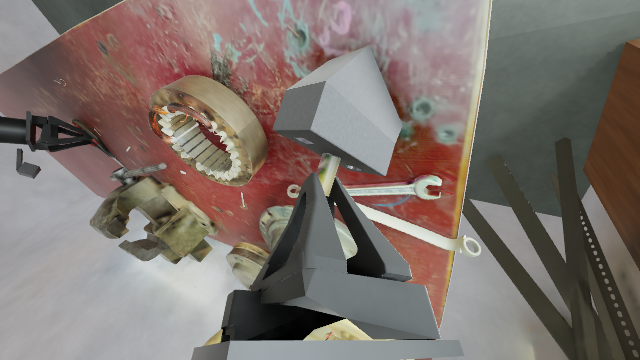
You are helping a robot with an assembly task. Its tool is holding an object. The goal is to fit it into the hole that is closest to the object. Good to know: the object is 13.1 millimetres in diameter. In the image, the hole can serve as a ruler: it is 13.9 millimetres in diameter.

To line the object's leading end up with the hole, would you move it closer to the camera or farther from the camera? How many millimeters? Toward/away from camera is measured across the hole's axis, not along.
Hard to tell from this view: somewhere between 5 mm closer and 10 mm farther. A closer look or another angle would help.
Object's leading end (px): (331, 156)
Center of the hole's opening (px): (331, 156)
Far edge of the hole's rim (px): (331, 157)
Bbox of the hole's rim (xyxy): [322, 152, 340, 159]
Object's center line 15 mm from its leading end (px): (324, 177)
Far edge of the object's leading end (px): (330, 158)
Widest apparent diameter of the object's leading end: 19 px
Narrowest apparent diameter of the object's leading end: 3 px
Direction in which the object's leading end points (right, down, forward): [0.30, -0.95, 0.06]
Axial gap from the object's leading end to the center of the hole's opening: 2 mm
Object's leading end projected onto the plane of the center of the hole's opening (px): (332, 153)
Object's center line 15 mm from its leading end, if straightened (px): (325, 177)
